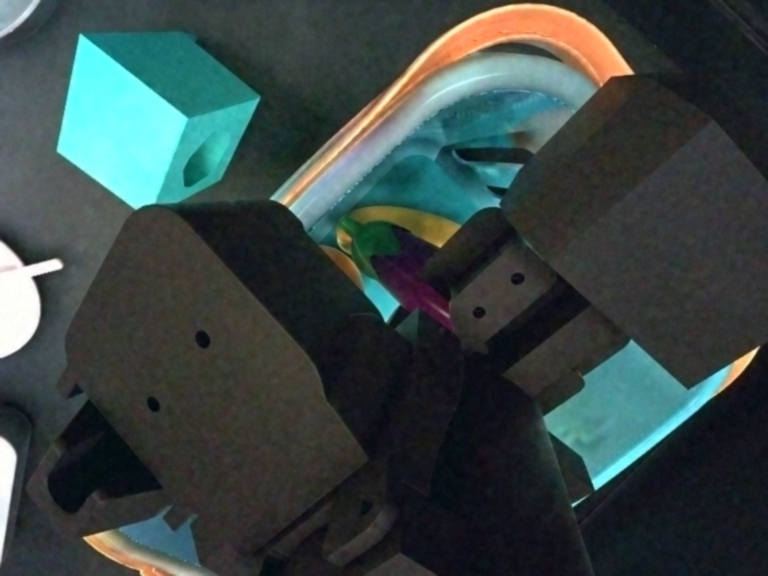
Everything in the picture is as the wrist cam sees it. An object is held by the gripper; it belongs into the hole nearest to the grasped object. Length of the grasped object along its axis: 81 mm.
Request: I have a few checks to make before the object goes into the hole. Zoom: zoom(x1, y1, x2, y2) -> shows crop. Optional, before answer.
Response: zoom(120, 40, 450, 370)
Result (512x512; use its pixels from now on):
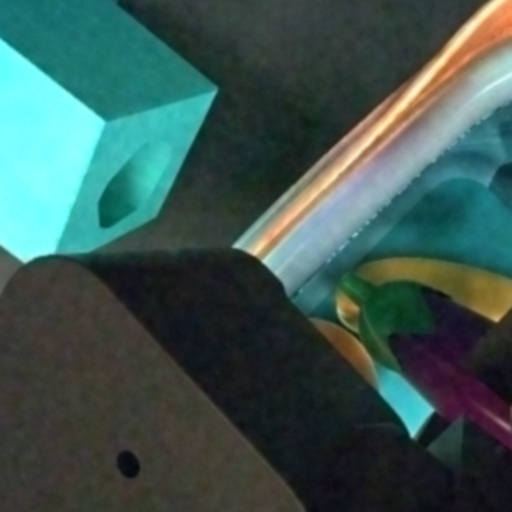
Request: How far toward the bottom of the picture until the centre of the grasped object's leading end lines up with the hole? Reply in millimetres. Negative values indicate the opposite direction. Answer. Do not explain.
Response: 14.9
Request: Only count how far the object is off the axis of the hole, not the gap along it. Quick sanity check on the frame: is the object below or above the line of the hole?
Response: Above
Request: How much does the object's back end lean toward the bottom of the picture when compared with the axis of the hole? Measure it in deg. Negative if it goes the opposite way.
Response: -3
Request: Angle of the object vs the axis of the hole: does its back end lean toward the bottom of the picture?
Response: no
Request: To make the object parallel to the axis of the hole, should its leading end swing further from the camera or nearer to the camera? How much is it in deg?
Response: 1 degree nearer
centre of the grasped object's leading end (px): (343, 279)
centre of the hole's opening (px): (134, 183)
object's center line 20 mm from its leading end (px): (400, 320)
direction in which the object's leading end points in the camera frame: [-0.81, -0.57, -0.12]
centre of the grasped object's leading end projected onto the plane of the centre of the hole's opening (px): (169, 141)
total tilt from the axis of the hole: 3 degrees
